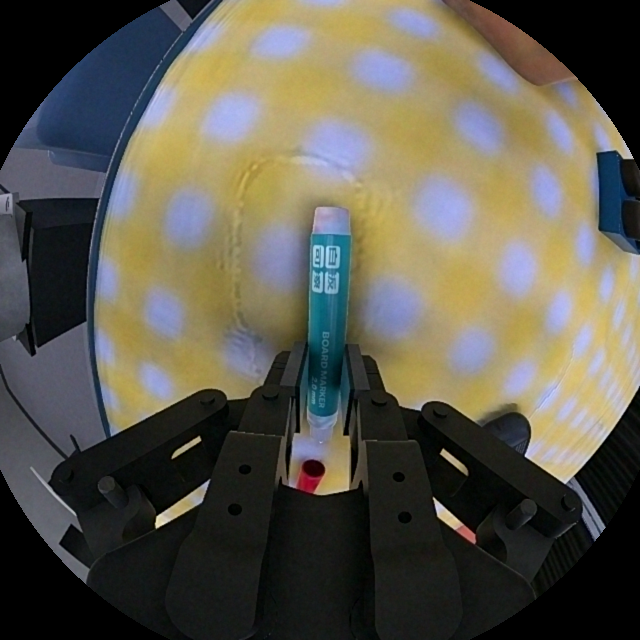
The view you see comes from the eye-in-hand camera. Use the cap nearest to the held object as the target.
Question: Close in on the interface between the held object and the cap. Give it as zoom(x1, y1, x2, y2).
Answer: zoom(250, 380, 400, 530)
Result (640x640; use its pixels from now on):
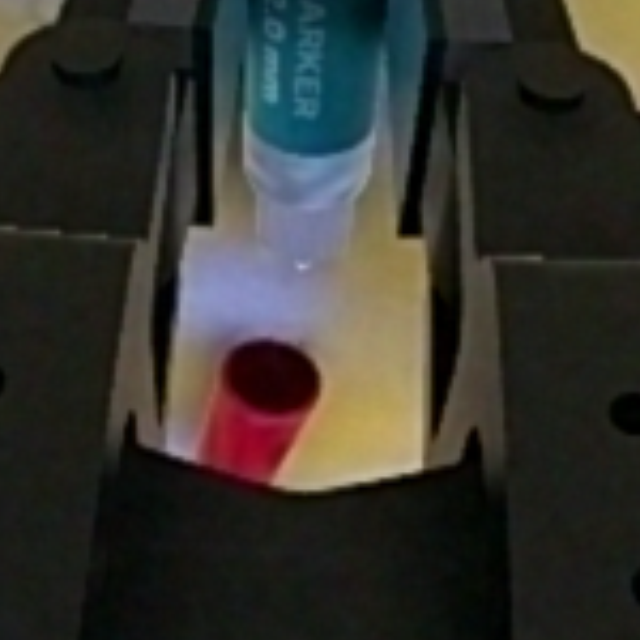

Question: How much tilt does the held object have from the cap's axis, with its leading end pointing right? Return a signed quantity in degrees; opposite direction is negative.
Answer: +10

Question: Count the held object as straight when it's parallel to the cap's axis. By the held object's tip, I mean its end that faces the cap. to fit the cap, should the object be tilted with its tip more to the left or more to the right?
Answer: left

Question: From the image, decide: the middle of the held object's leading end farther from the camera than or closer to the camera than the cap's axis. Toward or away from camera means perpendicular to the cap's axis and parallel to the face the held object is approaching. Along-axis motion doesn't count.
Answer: Closer

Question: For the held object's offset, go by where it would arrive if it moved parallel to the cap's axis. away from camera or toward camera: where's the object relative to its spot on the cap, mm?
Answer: toward camera, 3 mm

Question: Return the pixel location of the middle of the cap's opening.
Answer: (271, 377)

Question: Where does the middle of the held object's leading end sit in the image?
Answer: (301, 264)

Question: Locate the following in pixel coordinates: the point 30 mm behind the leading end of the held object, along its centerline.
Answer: (311, 97)

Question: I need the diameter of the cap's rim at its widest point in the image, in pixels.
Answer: 88 px

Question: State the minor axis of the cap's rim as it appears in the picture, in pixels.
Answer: 67 px

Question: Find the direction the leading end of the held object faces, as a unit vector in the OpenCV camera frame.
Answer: [-0.04, 0.94, 0.34]

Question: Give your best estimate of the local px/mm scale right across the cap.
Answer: 6.4

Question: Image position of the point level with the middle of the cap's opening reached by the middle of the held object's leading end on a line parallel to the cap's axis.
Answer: (255, 388)
